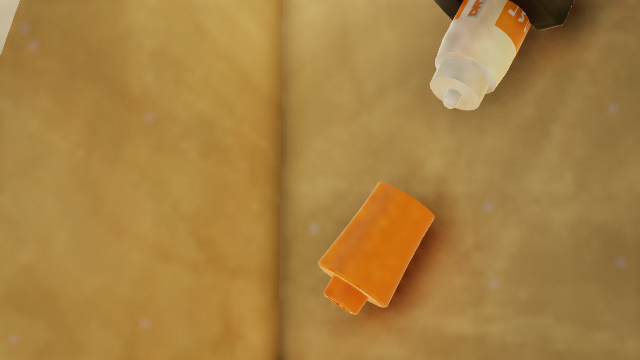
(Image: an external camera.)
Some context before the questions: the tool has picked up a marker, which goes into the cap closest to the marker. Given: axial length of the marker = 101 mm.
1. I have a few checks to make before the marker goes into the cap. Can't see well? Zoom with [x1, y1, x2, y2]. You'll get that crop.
[270, 0, 630, 360]
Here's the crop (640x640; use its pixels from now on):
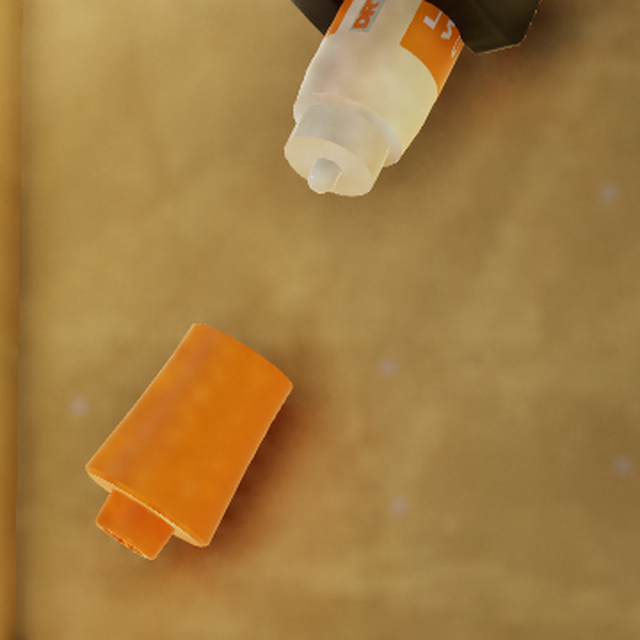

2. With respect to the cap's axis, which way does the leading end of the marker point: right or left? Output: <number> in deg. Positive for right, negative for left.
+5

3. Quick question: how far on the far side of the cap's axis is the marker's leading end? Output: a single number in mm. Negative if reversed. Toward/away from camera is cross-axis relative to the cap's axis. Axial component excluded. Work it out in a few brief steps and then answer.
Leading end at (316, 190), cap at (242, 356)
Gap along the axis ≈ 23.1 mm
Pushed straight in, it lands at (221, 335)
Its miss has a component of 5.9 px towards the camera
Scale that way ≈ 1.4 px/mm
Offset = 5.9 / 1.4 = 4.2 mm
Final answer: -4.2

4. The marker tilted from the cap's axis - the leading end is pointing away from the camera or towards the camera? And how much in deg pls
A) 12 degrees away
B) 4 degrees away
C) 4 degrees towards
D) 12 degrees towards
D
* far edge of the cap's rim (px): (237, 364)
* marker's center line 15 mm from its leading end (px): (362, 101)
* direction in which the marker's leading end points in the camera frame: [-0.46, 0.81, -0.36]
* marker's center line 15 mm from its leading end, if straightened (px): (376, 97)
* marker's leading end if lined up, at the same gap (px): (335, 212)
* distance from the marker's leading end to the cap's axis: 5.6 mm
